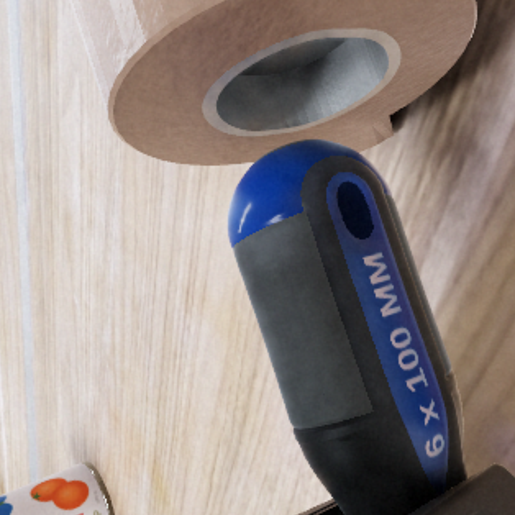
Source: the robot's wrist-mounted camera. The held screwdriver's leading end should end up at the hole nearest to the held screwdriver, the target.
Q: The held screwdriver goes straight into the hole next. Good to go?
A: No. Shift the held screwdriver 7.1 mm to the right and 6.3 mm toward the viewer. Then guide it straight in.
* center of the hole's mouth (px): (305, 89)
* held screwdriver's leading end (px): (289, 151)
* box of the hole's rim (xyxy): [216, 37, 388, 130]
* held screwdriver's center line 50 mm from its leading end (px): (369, 384)
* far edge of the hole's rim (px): (314, 121)
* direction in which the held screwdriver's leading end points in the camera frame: [-0.33, -0.94, 0.05]
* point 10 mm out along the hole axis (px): (322, 136)
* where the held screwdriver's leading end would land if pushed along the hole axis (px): (276, 113)
